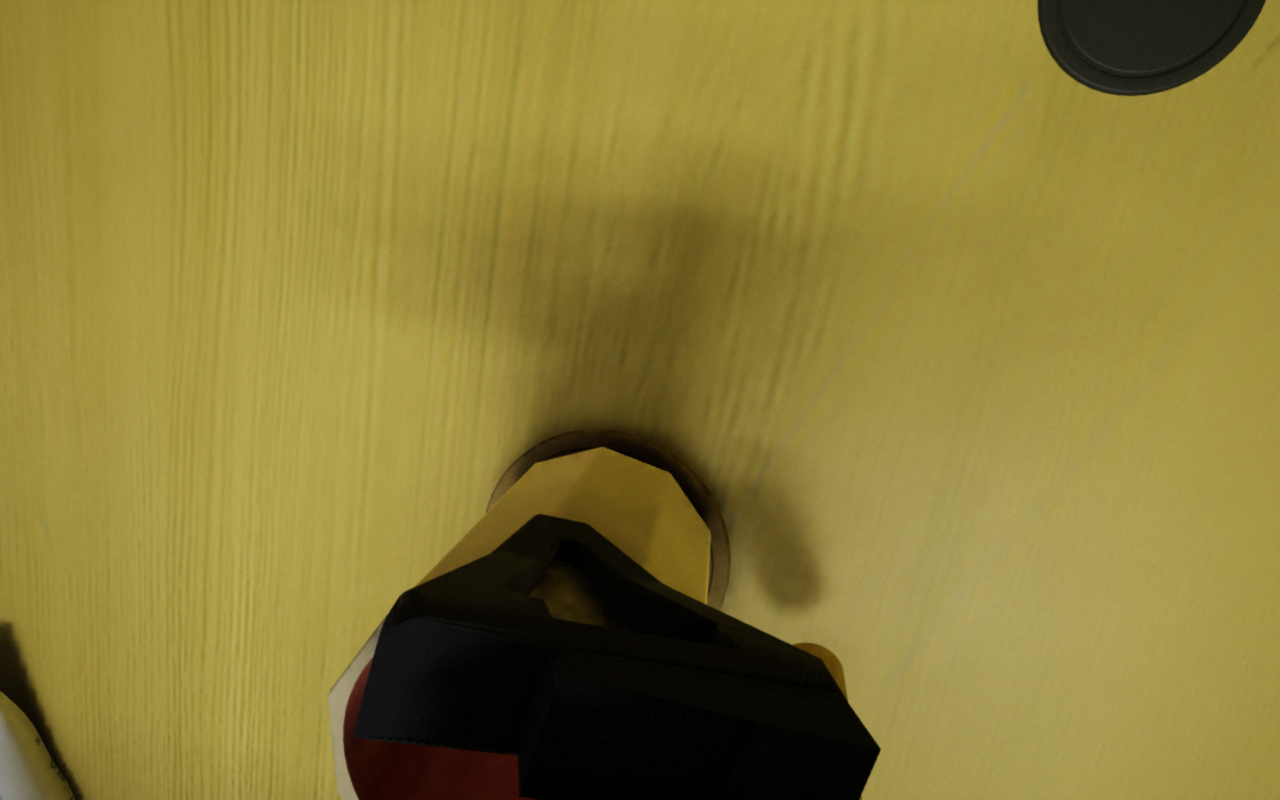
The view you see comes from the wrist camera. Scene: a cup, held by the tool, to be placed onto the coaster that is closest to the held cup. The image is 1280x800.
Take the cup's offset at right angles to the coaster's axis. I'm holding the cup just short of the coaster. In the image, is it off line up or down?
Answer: up
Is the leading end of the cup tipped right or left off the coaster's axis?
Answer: Left
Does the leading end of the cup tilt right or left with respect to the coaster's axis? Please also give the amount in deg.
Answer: 4 degrees left
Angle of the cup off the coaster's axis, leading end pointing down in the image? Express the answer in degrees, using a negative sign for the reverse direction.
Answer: -2
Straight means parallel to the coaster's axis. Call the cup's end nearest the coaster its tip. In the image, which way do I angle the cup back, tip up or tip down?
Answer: Tip down
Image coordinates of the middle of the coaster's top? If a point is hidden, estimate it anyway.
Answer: (600, 556)
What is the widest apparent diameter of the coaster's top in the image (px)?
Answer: 258
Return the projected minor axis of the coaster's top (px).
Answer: 229
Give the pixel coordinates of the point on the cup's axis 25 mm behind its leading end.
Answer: (586, 586)
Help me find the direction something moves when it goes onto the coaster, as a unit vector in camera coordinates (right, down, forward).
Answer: [0.21, -0.20, 0.96]
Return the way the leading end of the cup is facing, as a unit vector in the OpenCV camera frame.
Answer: [0.15, -0.23, 0.96]
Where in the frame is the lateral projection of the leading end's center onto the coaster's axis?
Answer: (594, 566)
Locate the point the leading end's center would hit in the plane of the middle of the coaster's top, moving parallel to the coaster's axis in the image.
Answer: (608, 542)
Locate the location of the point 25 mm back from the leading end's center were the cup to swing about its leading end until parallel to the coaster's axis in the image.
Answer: (581, 584)
